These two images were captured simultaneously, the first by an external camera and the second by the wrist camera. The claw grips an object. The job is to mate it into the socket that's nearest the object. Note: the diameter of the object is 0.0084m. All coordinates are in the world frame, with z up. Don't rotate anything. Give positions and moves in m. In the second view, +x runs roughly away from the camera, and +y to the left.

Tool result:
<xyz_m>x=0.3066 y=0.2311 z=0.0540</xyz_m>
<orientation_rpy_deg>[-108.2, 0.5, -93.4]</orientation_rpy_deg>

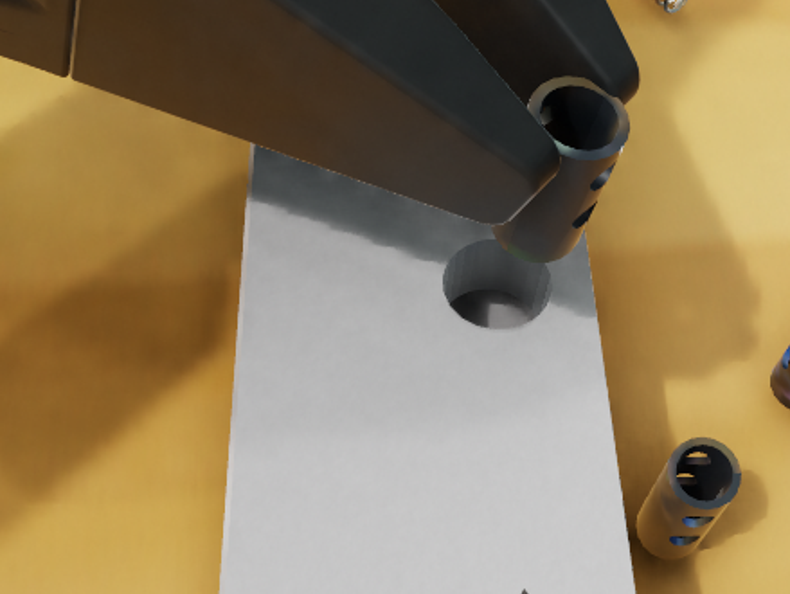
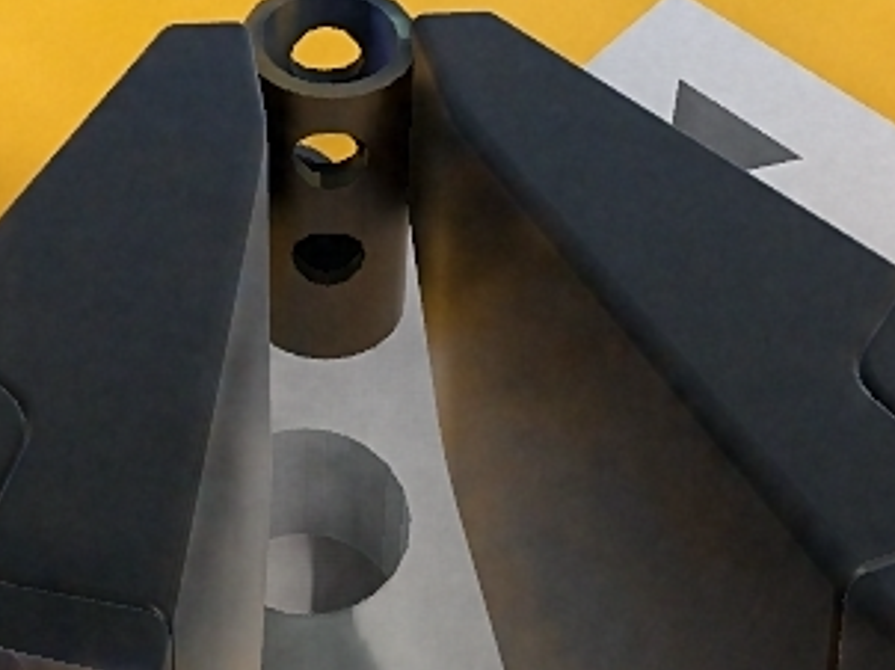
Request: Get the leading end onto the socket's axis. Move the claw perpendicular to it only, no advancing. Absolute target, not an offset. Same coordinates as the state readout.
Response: x=0.3036 y=0.2322 z=0.0540
